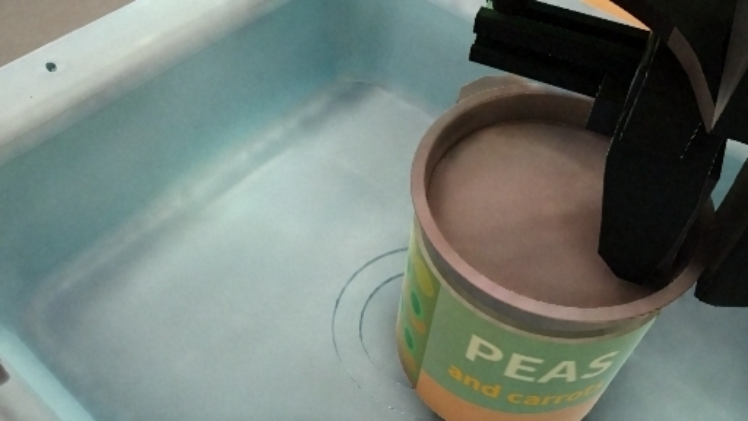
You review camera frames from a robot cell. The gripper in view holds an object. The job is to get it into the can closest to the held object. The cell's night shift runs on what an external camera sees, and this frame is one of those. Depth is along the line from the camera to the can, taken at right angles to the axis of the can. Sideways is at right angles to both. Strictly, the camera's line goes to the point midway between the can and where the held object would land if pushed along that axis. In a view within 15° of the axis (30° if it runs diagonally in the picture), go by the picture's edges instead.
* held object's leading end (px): (550, 215)
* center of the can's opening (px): (546, 226)
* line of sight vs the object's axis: 39.8 degrees
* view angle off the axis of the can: 42.1 degrees
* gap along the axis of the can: 5 mm
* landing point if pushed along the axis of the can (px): (545, 228)
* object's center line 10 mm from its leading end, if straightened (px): (561, 186)
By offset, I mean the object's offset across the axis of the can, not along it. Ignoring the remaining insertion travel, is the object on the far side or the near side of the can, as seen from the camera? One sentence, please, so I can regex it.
It is on the near side.
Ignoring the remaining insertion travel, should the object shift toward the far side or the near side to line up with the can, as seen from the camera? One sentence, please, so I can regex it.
It should shift toward the far side.
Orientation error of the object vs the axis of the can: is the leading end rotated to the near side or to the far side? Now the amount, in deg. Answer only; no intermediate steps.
far side, 3.2 degrees
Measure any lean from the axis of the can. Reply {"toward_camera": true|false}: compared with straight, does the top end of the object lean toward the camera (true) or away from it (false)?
{"toward_camera": true}
